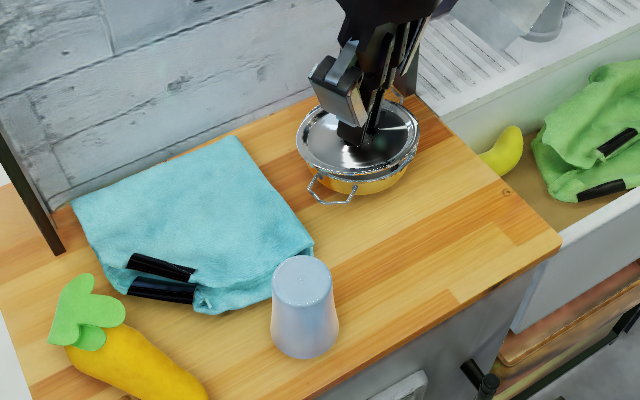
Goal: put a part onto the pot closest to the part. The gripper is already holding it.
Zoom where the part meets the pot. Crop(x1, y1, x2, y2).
crop(250, 60, 490, 300)
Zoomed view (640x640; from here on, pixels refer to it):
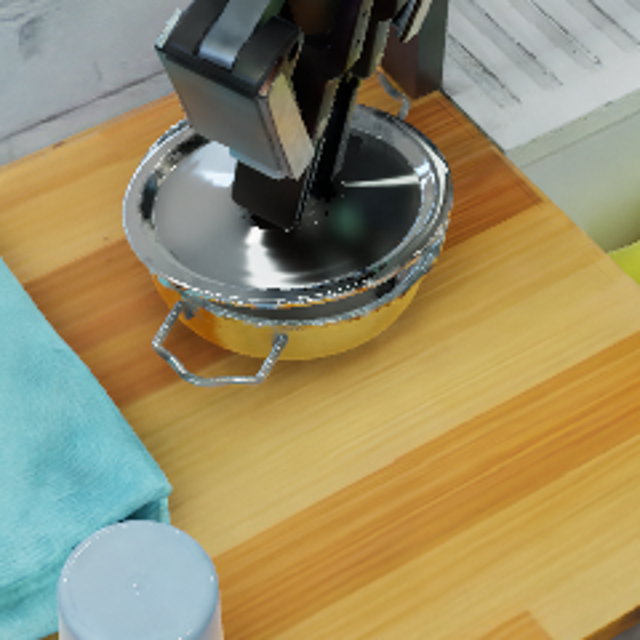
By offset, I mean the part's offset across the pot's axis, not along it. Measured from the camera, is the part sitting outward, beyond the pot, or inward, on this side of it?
Inward
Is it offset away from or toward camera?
Toward
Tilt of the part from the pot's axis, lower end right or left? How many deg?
Right, 6.7°
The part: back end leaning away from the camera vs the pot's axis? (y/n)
Yes
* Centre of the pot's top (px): (288, 202)
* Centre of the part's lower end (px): (286, 202)
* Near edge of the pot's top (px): (282, 326)
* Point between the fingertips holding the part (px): (287, 188)
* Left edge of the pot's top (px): (127, 194)
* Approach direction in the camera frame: [0.01, 0.61, 0.79]
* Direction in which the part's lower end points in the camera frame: [0.12, 0.72, 0.68]
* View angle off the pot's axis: 43.4°
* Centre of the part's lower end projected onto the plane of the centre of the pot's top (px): (285, 228)
